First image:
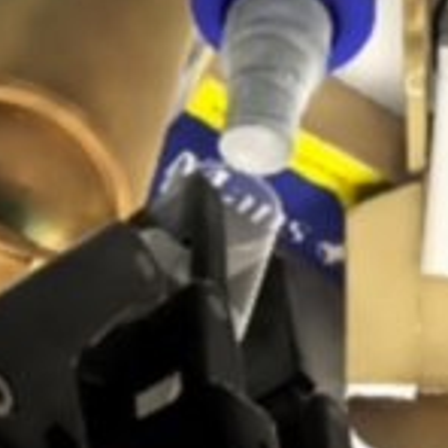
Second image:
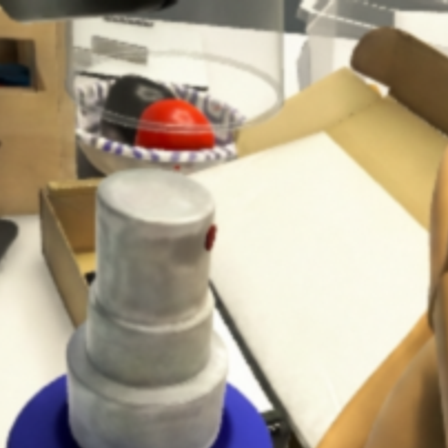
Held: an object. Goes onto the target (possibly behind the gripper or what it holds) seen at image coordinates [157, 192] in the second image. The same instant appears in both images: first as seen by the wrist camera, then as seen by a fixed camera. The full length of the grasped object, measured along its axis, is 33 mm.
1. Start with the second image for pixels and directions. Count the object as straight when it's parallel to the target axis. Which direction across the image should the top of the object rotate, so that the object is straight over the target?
Right

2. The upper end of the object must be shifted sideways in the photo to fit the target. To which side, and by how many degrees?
Right, 4°

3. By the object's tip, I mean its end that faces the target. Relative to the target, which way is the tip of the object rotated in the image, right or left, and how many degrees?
Right, 4 degrees

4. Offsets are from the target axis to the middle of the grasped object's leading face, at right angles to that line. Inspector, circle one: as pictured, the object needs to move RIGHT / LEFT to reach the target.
Left

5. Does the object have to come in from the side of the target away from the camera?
No

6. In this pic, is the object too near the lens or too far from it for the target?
Too near

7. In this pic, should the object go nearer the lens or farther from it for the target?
Farther
